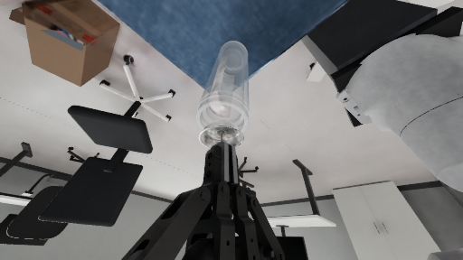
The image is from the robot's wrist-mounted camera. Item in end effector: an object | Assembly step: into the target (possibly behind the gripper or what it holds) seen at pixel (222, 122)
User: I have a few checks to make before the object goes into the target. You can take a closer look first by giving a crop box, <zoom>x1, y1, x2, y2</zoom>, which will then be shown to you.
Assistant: <zoom>170, 70, 270, 170</zoom>
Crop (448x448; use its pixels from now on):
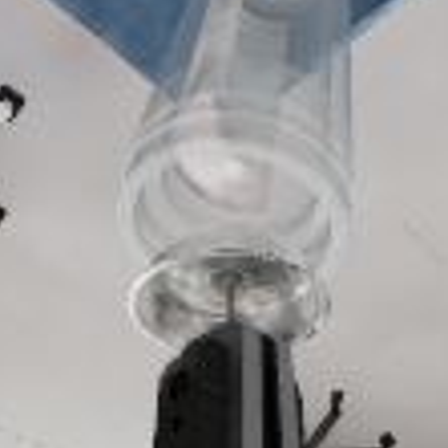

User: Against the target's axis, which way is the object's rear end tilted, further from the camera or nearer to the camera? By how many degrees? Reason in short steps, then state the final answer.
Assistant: If it were straight, the object would be seen about 50° from end-on
It's seen about 54° from end-on
Its rear end leans 54 - 50 = 4° further from the camera, so its leading end points nearer to the camera
Answer: Further, 4 deg

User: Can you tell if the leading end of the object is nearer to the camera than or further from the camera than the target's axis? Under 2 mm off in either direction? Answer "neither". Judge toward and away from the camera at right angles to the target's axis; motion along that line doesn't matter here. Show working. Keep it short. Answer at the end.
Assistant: Leading end at (230, 261), target at (232, 235)
Gap along the axis ≈ 11.9 mm
Pushed straight in, it lands at (235, 226)
Its miss has a component of 8.5 px nearer to the camera
Scale that way ≈ 2.61 px/mm
Offset = 8.5 / 2.61 = 3.3 mm
Answer: Nearer

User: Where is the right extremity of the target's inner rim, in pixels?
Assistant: (330, 250)

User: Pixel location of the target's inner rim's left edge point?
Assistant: (131, 219)

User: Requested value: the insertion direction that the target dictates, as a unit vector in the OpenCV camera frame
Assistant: [0.06, -0.76, 0.64]

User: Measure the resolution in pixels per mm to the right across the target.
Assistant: 3.8

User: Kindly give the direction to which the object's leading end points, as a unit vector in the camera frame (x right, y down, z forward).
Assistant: [-0.04, -0.81, 0.58]

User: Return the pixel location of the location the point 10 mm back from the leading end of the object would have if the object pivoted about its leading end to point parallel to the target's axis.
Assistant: (225, 293)
